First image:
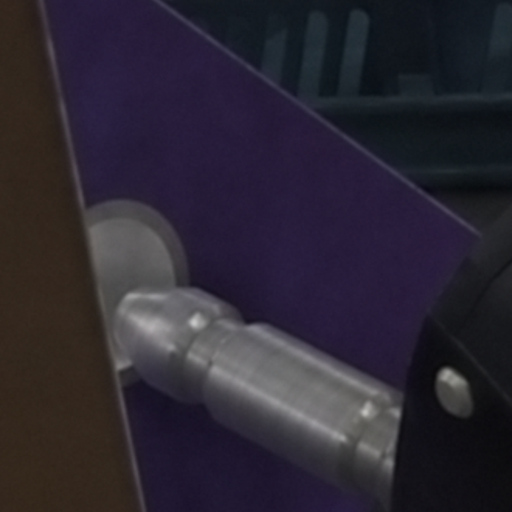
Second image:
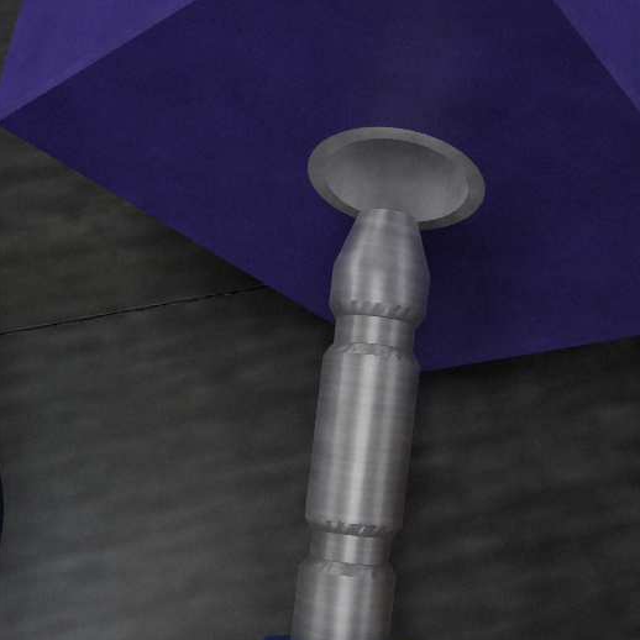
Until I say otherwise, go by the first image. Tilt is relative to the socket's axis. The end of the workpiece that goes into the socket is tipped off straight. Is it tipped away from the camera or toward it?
toward
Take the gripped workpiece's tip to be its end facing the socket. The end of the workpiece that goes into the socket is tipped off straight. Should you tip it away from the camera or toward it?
away
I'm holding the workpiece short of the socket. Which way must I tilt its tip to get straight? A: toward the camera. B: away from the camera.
B
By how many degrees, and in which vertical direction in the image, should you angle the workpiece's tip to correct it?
11° down
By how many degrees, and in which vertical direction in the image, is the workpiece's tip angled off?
11° up
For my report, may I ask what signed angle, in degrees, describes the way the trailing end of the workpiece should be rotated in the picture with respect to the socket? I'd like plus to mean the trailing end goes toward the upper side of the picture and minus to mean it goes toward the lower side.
+11°
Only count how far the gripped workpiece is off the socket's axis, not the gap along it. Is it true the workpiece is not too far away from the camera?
No
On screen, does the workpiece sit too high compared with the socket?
No
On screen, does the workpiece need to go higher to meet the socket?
Yes
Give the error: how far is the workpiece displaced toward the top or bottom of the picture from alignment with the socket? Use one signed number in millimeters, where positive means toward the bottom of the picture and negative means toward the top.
+2 mm
